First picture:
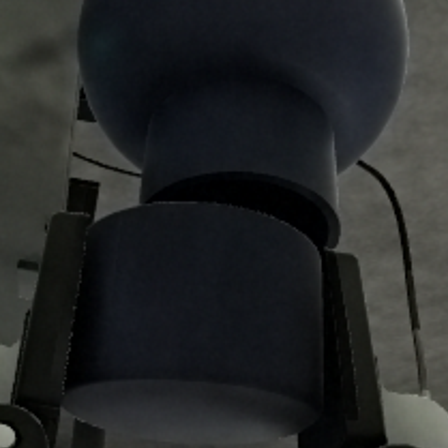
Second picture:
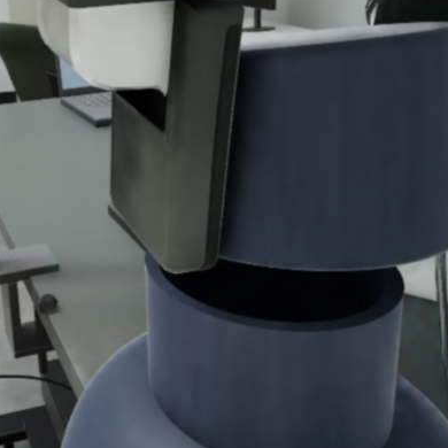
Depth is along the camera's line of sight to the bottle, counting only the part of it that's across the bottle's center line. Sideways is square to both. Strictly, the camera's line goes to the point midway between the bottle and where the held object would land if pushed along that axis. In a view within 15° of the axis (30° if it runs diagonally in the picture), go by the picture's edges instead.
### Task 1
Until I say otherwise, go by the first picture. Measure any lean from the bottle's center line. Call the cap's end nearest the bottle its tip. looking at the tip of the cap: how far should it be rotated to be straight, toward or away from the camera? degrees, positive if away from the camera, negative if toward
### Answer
+6°

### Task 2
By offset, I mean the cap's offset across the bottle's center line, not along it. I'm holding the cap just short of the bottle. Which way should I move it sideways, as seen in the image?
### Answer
Right.

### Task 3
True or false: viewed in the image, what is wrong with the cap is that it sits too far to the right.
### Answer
False

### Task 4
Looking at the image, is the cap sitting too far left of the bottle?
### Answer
Yes
